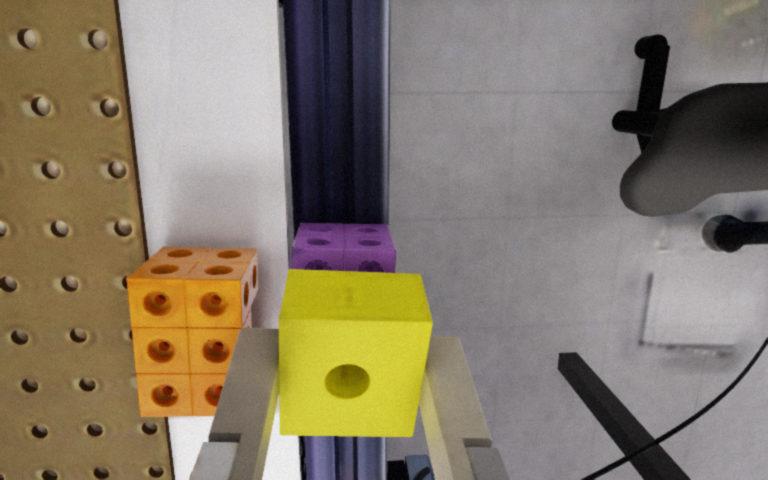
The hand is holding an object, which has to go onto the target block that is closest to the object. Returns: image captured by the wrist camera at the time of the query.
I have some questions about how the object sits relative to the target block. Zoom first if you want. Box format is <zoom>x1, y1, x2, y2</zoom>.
<zoom>230, 200, 480, 450</zoom>
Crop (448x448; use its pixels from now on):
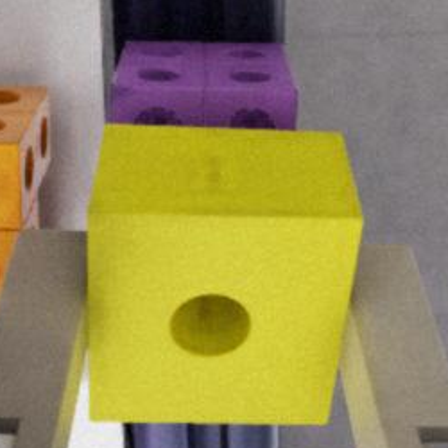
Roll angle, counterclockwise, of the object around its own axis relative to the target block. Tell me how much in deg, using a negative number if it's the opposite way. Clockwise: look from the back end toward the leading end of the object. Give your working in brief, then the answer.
Across its leading end, its midline runs from (104, 225) to (327, 232)
Matched to the target block, that would run from (104, 229) to (328, 229)
So it's rolled about 2° clockwise
So: -2
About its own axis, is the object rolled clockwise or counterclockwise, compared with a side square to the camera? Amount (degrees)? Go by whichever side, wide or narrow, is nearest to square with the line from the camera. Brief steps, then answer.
Across its leading end, its midline runs from (104, 225) to (327, 232)
Square to the camera, that would run from (104, 232) to (328, 226)
So it's rolled about 4° clockwise
So: 4° clockwise
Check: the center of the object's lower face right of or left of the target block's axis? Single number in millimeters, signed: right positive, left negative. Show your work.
Leading end at (217, 229), target block at (202, 212)
Gap along the axis ≈ 8.6 mm
Pushed straight on, it lands at (216, 212)
Its miss has a component of 13.8 px right
Scale that way ≈ 4.4 px/mm
Offset = 13.8 / 4.4 = 3.1 mm
So: 3.1
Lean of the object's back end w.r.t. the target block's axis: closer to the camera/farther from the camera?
Farther
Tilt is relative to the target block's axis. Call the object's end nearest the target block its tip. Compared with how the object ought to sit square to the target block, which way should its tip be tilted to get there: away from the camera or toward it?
Away from the camera
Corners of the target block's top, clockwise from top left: (108, 85), (299, 88), (287, 326), (112, 328)
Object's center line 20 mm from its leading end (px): (218, 291)
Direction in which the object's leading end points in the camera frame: [-0.07, -0.46, 0.88]
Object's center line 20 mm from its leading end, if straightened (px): (219, 274)
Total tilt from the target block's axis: 11°
